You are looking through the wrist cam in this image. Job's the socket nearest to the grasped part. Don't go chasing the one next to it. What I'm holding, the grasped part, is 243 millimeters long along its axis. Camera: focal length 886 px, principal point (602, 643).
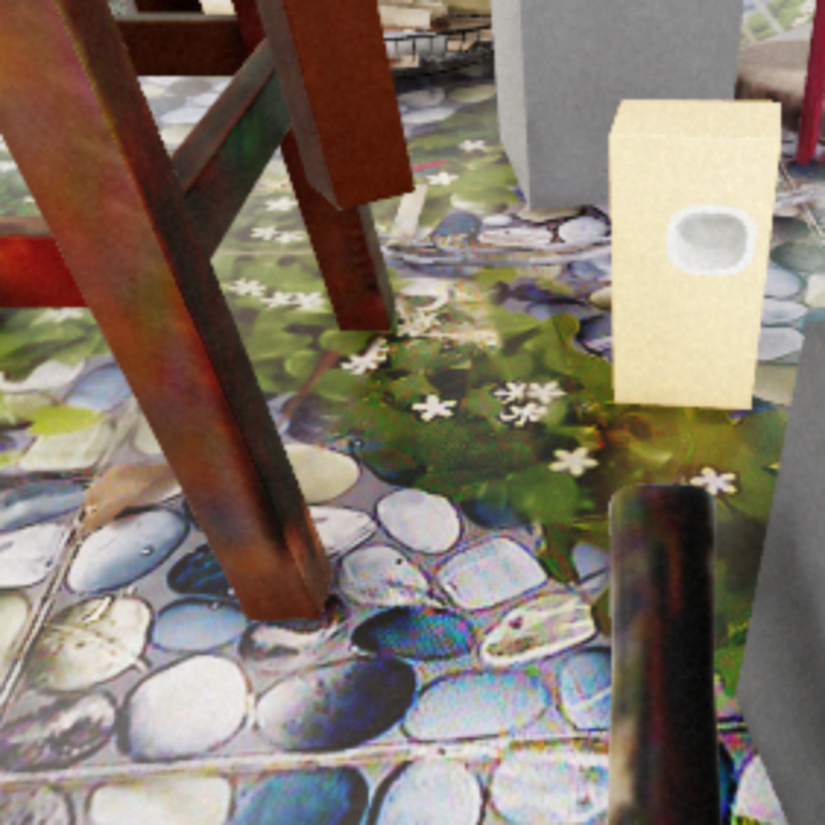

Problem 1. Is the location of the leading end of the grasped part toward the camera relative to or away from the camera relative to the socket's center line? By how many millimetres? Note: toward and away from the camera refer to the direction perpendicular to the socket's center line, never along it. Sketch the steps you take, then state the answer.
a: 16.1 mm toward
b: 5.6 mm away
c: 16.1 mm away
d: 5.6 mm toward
Leading end at (662, 504), socket at (710, 241)
Gap along the axis ≈ 205.8 mm
Pushed straight in, it lands at (704, 202)
Its miss has a component of 37.9 px toward the camera
Scale that way ≈ 2.36 px/mm
Offset = 37.9 / 2.36 = 16.1 mm
So: a

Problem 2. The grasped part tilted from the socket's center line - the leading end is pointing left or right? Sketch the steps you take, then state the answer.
Leading end at (662, 504)
50 mm back along its center line: (663, 664)
If it were straight, that would be at (644, 636)
The difference has a component of 22.2 px right
At about 4.13 px/mm, that's 22.2 / 4.13 = 5.4 mm
Its rear end leans asin(5.4 / 50) = 6° that way, so its leading end points left
So: Left

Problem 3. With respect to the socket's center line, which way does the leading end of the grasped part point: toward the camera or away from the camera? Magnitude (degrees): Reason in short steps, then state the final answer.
If it were straight, the grasped part would be seen about 39° from end-on
It's seen about 52° from end-on
Its rear end leans 52 - 39 = 13° away from the camera, so its leading end points toward the camera
So: Toward, 13°
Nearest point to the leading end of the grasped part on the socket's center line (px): (674, 549)
